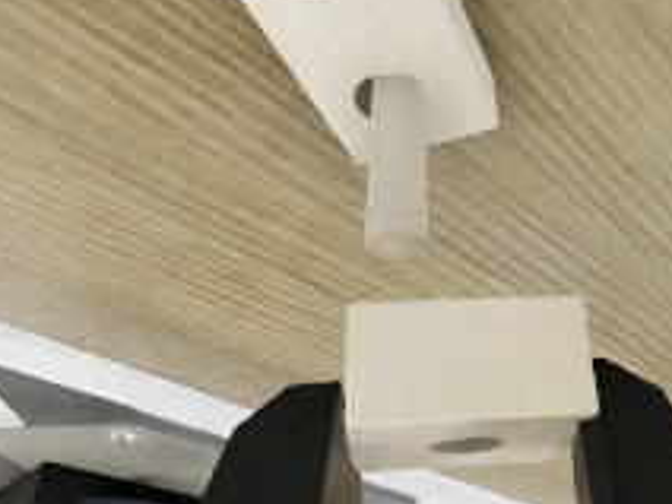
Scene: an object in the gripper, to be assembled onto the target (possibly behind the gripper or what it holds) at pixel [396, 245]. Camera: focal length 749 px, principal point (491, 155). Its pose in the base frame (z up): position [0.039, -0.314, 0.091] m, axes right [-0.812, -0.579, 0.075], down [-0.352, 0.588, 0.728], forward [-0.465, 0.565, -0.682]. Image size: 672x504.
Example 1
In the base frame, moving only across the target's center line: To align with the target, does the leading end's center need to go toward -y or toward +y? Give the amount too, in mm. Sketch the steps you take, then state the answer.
Move to the right ≈ -8.8 mm, along [-0.84, -0.54, 0.00]
Move further from the camera ≈ -3.4 mm, along [-0.54, 0.84, 0.00]
y: -8.8 × -0.54 + -3.4 × 0.84 = 1.9 mm
=> +y, 1.9 mm
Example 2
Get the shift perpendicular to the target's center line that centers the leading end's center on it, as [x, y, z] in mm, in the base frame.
[9.2, 1.9, 0.0]
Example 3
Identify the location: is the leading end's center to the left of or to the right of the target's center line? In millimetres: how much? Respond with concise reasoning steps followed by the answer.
Leading end at (459, 334), target at (396, 245)
Gap along the axis ≈ 13.4 mm
Pushed straight on, it lands at (455, 256)
Its miss has a component of 58.2 px to the right
Scale that way ≈ 6.65 px/mm
Offset = 58.2 / 6.65 = 8.8 mm
=> Right, 8.8 mm
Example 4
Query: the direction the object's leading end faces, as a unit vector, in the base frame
[0.12, -0.15, -0.98]
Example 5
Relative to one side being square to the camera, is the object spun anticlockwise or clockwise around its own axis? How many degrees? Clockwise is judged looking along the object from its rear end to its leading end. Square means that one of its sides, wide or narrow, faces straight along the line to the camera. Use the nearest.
Clockwise, 5 deg
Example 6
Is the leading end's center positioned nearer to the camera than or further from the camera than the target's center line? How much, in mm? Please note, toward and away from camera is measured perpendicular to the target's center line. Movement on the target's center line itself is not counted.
Further, 3.4 mm
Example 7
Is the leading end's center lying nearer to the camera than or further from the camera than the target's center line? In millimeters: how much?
Further, 3.4 mm
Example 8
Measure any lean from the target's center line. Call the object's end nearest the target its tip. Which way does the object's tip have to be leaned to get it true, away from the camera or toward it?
Away
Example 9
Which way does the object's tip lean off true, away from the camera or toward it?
Toward
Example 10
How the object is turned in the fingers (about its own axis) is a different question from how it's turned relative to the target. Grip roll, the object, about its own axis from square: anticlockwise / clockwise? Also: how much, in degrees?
Clockwise, 9 deg
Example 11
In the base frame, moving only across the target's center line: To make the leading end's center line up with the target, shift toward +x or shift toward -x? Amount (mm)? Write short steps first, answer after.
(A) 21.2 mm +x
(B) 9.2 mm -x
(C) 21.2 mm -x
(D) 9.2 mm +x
Move to the right ≈ -8.8 mm, along [-0.84, -0.54, 0.00]
Move further from the camera ≈ -3.4 mm, along [-0.54, 0.84, 0.00]
x: -8.8 × -0.84 + -3.4 × -0.54 = 9.2 mm
=> D
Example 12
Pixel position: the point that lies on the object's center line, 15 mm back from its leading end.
(465, 446)
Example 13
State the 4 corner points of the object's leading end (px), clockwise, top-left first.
(344, 300), (585, 291), (546, 360), (354, 369)
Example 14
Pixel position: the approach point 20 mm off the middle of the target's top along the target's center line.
(394, 369)
